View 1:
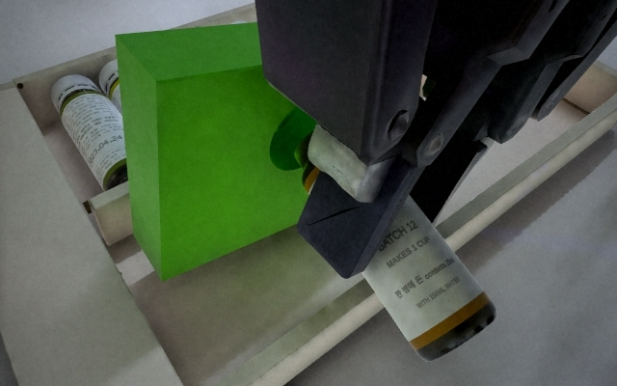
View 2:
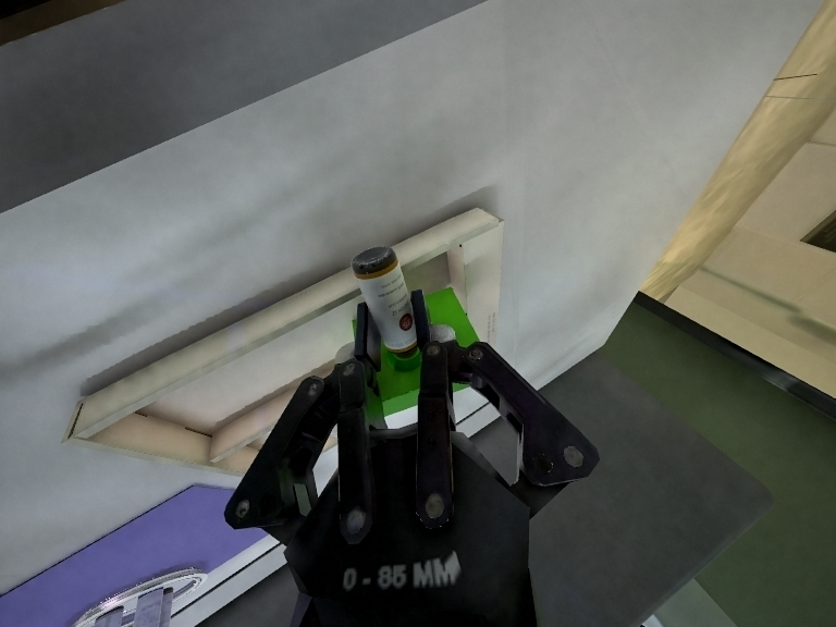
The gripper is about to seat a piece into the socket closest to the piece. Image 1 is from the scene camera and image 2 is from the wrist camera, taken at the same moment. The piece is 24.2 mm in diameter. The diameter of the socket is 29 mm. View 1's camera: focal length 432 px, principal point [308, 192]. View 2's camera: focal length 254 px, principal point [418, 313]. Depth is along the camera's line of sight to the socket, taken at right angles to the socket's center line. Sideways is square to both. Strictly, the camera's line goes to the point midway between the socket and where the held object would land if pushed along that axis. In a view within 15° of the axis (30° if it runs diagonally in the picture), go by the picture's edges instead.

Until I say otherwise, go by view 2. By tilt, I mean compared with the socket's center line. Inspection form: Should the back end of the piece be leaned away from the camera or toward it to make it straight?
The back end should be leaned 13.1° toward the camera.
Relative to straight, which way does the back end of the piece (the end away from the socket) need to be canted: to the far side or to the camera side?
Camera side
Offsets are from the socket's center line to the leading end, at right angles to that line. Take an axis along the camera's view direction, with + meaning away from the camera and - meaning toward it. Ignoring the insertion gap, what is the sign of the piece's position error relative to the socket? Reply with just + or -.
-
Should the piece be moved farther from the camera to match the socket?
Yes
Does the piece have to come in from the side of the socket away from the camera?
No
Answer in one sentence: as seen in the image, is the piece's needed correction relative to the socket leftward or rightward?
Its needed correction is leftward.
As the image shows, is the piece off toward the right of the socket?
Yes
